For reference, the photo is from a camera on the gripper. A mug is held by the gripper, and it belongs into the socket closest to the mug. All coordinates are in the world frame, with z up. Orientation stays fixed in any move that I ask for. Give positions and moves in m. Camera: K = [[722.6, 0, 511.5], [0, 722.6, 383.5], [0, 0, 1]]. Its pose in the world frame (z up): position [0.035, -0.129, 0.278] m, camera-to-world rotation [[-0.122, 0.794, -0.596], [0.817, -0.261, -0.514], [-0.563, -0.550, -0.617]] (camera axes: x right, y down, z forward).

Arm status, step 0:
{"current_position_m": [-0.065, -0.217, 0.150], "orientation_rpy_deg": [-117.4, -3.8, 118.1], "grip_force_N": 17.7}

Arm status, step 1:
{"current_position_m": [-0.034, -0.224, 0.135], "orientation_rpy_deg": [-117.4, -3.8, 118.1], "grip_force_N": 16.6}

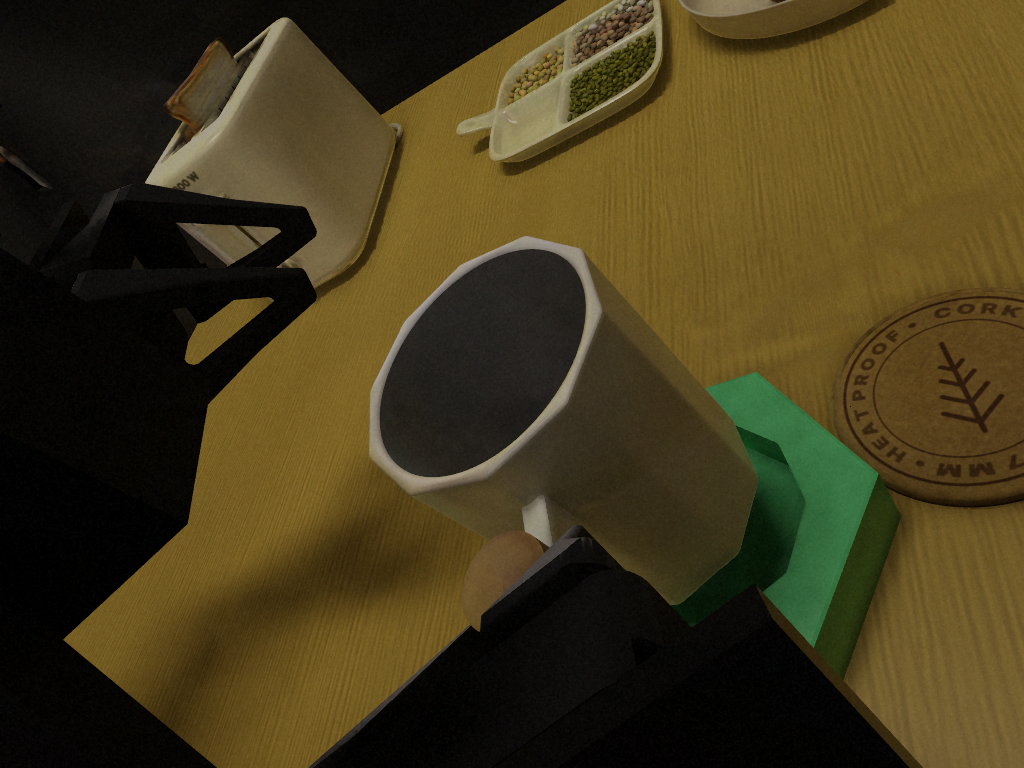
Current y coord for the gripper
-0.224 m
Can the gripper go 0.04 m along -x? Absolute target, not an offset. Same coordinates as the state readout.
[-0.074, -0.224, 0.135]
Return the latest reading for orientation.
[-117.4, -3.8, 118.1]
